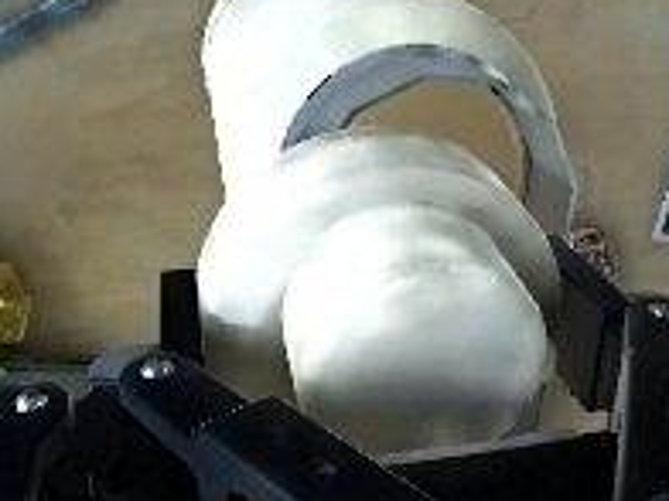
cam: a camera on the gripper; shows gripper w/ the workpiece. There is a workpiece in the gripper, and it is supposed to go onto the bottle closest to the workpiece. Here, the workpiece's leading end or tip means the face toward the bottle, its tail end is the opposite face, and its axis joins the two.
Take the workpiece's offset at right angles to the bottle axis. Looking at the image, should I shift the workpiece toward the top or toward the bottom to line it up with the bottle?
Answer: Shift it toward the top of the image.
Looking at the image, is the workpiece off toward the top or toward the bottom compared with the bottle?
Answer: It's off toward the bottom of the image.
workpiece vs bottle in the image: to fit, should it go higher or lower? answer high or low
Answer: high
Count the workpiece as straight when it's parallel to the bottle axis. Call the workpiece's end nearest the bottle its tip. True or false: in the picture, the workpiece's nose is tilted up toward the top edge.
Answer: True
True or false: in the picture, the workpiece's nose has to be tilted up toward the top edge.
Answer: False
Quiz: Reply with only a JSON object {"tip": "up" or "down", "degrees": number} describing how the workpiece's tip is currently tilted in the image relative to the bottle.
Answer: {"tip": "up", "degrees": 5}
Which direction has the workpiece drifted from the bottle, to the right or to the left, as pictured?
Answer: It has drifted to the left.
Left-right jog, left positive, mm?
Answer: -18 mm
